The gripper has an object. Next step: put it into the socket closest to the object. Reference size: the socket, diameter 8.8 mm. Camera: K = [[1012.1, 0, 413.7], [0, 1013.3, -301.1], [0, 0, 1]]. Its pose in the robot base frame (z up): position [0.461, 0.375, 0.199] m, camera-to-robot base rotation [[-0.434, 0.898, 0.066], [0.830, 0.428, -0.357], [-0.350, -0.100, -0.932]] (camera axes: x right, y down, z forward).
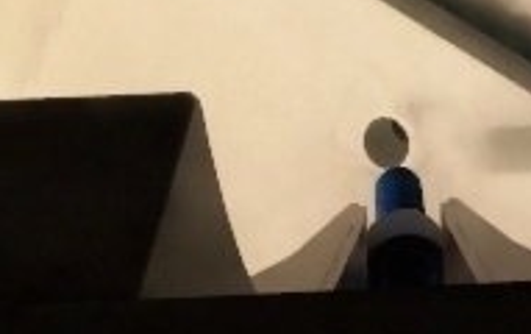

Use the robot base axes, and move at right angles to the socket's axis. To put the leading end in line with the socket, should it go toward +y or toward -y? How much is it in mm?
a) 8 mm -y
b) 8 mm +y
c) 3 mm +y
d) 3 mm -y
a

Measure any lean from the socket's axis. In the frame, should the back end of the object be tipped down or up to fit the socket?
up

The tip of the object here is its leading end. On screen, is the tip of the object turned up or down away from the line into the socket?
up

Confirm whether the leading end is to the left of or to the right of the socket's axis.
right

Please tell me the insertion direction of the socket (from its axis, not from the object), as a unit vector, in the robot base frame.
[0.00, 0.00, -1.00]

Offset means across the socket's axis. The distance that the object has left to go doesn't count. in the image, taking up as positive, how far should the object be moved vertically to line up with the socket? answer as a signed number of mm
+2 mm

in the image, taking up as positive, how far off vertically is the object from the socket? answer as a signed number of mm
-2 mm

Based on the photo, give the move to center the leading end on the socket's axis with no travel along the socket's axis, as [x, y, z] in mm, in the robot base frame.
[1.8, -8.0, 0.0]

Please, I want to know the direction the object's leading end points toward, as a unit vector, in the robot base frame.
[0.12, -0.39, -0.91]
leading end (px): [397, 189]
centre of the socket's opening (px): [386, 143]
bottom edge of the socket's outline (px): [386, 169]
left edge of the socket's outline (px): [363, 140]
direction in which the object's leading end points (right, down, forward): [-0.06, 0.03, 1.00]
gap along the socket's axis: 14 mm
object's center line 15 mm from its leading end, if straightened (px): [362, 223]
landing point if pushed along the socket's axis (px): [427, 160]
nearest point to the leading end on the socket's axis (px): [354, 169]
